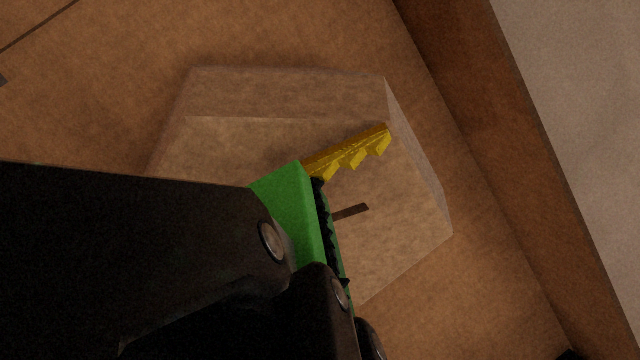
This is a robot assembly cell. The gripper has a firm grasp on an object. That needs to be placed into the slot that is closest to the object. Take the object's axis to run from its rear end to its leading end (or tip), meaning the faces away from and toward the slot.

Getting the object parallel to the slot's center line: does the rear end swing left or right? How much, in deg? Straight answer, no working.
left, 1°
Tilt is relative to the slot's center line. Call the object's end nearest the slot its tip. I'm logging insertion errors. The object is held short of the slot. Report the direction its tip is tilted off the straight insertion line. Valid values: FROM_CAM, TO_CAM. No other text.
FROM_CAM
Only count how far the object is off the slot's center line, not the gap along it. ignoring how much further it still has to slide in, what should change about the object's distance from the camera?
make it farther
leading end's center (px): (295, 168)
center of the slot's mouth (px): (290, 232)
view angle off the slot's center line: 52°
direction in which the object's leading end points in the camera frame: [-0.02, -0.57, 0.82]
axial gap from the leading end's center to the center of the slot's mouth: 4.4 mm
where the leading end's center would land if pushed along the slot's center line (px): (296, 156)
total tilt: 11°
